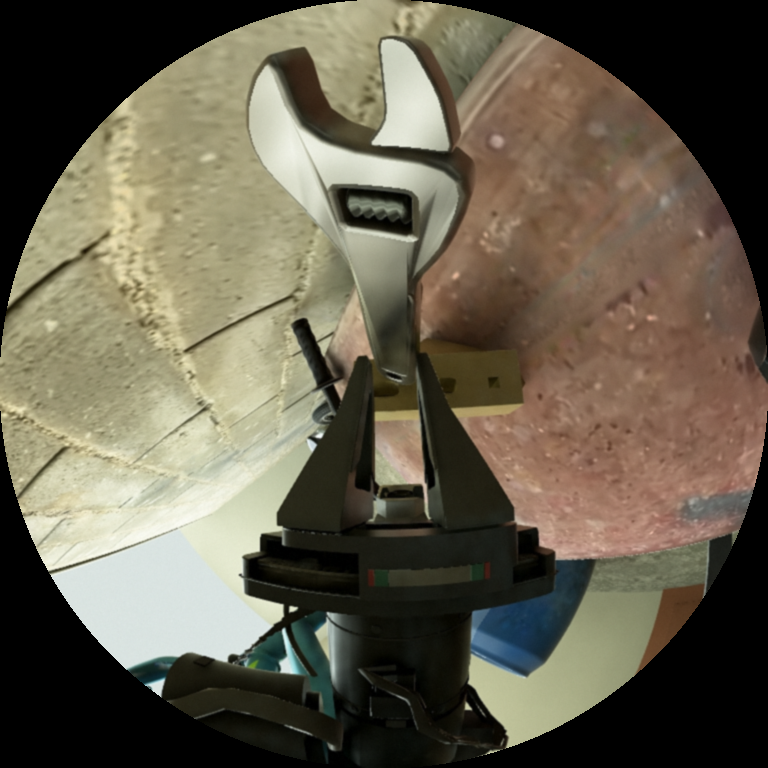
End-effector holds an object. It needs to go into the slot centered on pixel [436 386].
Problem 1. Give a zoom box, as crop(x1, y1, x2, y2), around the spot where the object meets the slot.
crop(300, 260, 500, 460)
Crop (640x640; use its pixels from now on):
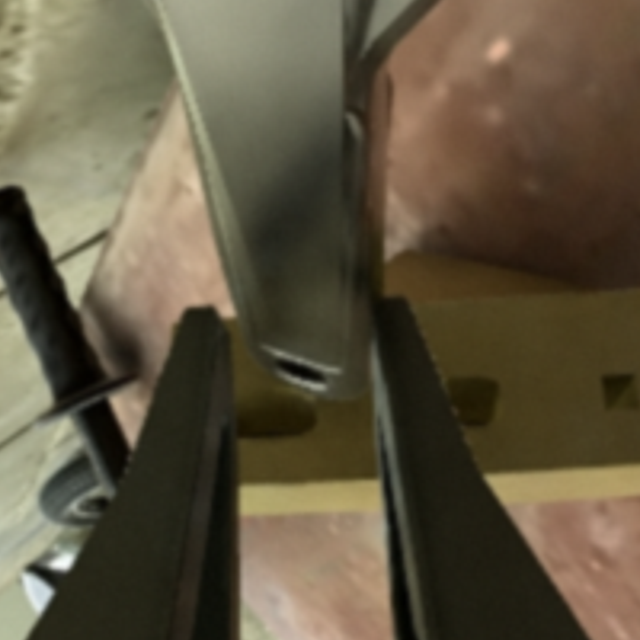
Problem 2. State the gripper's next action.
Tilt the object's rear end 8° to the left, pivoting on its leading end. Turn it 21° anticlockwise, as seen from its rear end. Shift the object 21.3 mm to the right and 9.4 mm nearer to the camera. Then guide it straight in.
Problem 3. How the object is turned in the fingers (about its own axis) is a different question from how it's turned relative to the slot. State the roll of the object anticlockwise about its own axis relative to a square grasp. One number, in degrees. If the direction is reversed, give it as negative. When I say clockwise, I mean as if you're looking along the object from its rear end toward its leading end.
-23
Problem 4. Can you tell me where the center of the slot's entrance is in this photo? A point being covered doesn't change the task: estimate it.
[437, 403]
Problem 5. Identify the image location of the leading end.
[313, 380]
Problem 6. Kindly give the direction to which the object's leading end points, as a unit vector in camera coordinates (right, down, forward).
[0.08, 0.28, 0.96]
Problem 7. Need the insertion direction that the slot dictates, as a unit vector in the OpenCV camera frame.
[0.22, 0.26, 0.94]
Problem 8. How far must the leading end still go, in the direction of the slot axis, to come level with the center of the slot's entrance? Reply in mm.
Hard to tell from nearly end-on: about 8 to 26 mm. A look from the side would settle it.
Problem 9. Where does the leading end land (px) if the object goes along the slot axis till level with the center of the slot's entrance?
[323, 396]
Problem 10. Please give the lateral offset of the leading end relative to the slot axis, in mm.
23.2
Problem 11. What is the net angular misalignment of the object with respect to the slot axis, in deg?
8
